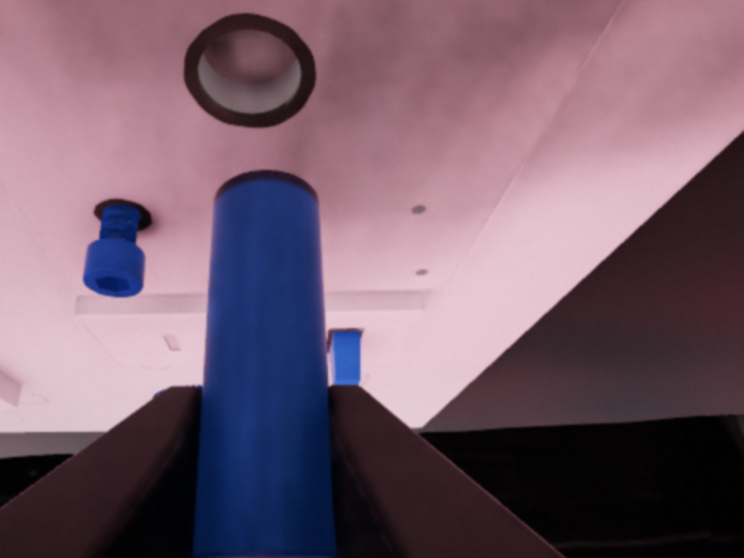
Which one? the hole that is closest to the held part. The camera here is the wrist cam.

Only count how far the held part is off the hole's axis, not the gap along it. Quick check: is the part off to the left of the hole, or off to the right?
It's off to the right.

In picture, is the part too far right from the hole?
Yes

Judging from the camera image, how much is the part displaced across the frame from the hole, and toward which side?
2.8 mm toward the right

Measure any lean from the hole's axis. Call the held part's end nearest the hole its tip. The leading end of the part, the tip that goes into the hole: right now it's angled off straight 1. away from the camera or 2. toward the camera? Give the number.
1

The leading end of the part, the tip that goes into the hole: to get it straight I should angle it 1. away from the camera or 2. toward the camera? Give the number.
2

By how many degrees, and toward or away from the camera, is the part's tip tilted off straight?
2 degrees, away from the camera.

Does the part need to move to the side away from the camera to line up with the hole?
No
